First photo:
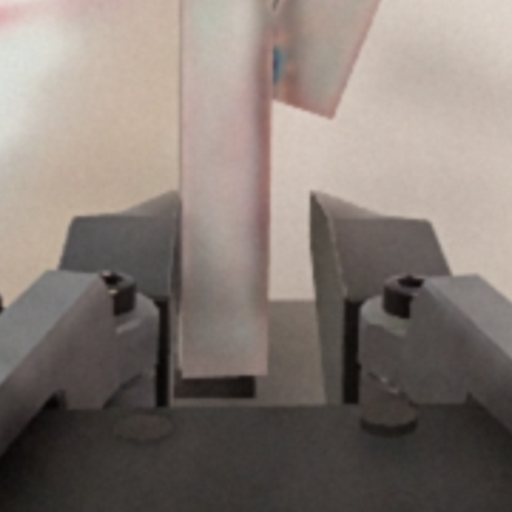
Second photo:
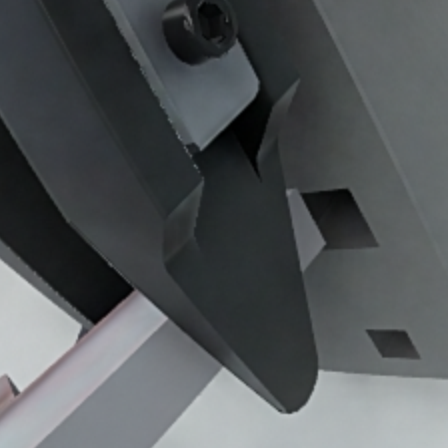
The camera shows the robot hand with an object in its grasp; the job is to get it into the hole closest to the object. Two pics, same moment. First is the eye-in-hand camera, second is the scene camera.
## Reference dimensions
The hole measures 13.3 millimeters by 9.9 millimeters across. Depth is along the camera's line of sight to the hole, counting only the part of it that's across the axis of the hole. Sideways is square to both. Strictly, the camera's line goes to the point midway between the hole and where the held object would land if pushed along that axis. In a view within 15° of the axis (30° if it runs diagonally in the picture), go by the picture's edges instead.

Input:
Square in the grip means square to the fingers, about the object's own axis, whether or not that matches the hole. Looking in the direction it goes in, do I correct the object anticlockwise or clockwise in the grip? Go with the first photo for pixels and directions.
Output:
clockwise

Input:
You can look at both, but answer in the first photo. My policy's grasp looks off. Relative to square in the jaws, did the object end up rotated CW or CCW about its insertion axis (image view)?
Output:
CCW

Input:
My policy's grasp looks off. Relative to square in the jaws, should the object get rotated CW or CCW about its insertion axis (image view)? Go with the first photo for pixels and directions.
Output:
CW

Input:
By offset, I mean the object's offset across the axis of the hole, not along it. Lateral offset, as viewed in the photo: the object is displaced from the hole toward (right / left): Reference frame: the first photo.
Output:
Right

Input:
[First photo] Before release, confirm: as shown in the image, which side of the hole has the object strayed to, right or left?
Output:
Right

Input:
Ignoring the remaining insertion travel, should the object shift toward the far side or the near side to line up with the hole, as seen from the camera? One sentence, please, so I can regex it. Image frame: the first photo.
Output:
It should shift toward the far side.

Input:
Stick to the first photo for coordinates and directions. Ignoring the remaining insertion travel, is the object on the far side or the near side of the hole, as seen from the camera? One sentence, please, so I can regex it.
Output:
It is on the near side.

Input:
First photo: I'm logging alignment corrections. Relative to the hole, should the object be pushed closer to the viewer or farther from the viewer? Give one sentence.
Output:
It should be pushed farther from the viewer.

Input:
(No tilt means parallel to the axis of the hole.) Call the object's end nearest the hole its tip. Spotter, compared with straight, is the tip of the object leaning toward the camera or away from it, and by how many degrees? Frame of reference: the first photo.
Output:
Away from the camera, 7°

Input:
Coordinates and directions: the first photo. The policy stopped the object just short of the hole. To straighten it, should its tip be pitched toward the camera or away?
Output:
Its tip should be pitched toward the camera.

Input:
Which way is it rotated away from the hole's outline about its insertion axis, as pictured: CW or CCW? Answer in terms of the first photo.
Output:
CCW

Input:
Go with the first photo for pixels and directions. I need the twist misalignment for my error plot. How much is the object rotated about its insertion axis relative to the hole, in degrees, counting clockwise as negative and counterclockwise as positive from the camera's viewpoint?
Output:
4°

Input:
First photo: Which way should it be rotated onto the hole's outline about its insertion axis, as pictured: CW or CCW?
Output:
CW
